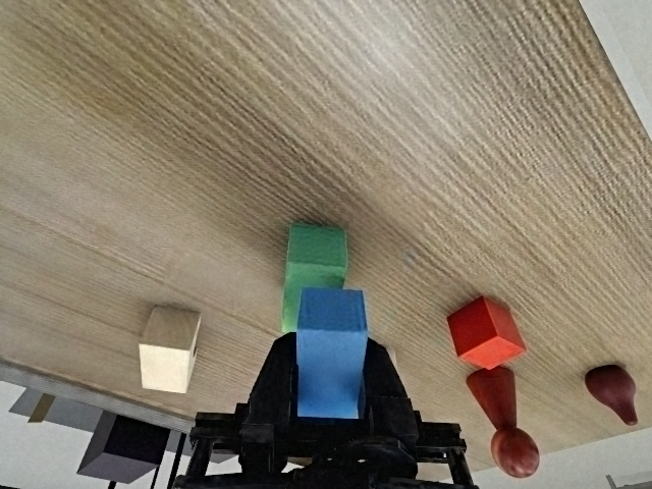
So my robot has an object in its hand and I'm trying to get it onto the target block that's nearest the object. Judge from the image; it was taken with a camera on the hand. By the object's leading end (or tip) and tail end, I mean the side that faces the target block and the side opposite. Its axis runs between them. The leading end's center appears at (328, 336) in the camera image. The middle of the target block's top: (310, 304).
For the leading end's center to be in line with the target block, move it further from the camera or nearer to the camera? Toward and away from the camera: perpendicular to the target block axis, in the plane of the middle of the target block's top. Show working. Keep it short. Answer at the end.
Leading end at (328, 336), target block at (310, 304)
Gap along the axis ≈ 16.4 mm
Pushed straight on, it lands at (328, 309)
Its miss has a component of 4.8 px further from the camera
Scale that way ≈ 1.17 px/mm
Offset = 4.8 / 1.17 = 4.1 mm
=> Nearer
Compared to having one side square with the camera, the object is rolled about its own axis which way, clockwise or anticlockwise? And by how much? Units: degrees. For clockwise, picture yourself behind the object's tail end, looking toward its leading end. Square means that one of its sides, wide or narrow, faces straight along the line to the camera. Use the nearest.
3° clockwise
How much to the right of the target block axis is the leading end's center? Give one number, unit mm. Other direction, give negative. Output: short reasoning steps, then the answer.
Leading end at (328, 336), target block at (310, 304)
Gap along the axis ≈ 16.4 mm
Pushed straight on, it lands at (328, 309)
Its miss has a component of 17.5 px to the right
Scale that way ≈ 1.92 px/mm
Offset = 17.5 / 1.92 = 9.1 mm
=> 9.1
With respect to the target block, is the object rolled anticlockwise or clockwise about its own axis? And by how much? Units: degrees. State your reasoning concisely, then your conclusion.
Across its leading end, its midline runs from (299, 334) to (356, 337)
Matched to the target block, that would run from (300, 332) to (356, 339)
So it's rolled about 5° anticlockwise
=> 5° anticlockwise
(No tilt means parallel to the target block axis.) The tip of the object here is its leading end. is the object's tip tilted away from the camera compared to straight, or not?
yes
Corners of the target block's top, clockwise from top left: (286, 262), (349, 269), (330, 337), (279, 333)
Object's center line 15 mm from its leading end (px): (328, 358)
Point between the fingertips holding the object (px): (328, 352)
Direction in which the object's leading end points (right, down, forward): [0.01, -0.48, 0.88]
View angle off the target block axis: 53°
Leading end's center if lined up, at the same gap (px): (309, 331)
